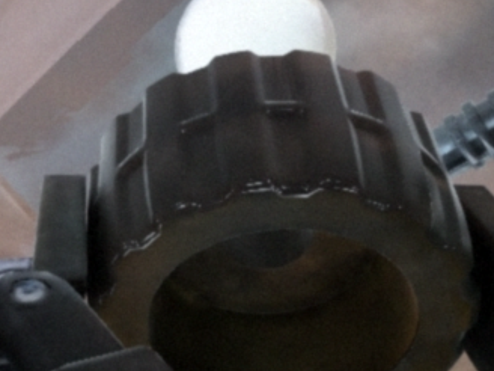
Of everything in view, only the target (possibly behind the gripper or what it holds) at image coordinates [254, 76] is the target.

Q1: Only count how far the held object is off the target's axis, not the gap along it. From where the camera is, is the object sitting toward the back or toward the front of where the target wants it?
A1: back
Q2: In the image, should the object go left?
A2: Yes
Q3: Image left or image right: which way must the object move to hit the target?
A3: Image left
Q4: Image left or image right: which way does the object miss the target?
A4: Image right
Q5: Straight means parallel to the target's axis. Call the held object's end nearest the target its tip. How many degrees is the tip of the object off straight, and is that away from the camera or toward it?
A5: 14°, toward the camera
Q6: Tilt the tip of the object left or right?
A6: Right
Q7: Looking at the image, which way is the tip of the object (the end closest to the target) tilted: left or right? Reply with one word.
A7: left
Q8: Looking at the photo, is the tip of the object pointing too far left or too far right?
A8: It's pointing too far left.
